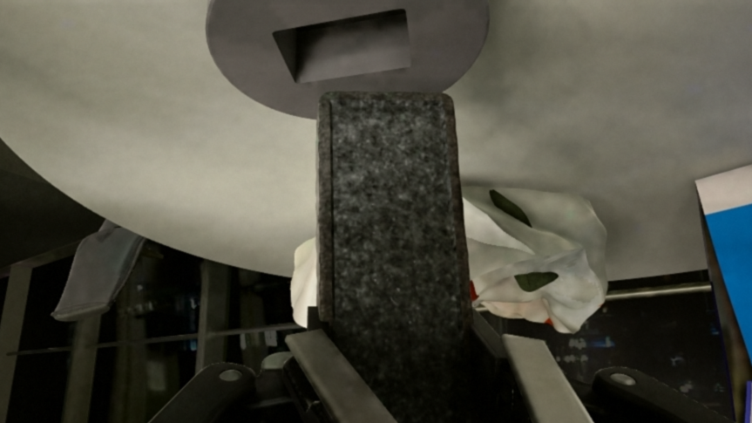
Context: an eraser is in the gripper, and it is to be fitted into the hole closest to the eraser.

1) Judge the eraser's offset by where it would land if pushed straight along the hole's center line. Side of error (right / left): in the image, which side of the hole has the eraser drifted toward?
Right

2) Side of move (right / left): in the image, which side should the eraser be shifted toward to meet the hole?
Left

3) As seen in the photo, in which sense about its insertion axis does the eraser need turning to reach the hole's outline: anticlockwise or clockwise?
anticlockwise

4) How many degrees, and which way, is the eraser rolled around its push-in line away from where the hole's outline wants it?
16° clockwise.

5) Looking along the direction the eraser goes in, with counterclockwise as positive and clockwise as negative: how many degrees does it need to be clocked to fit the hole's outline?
16°
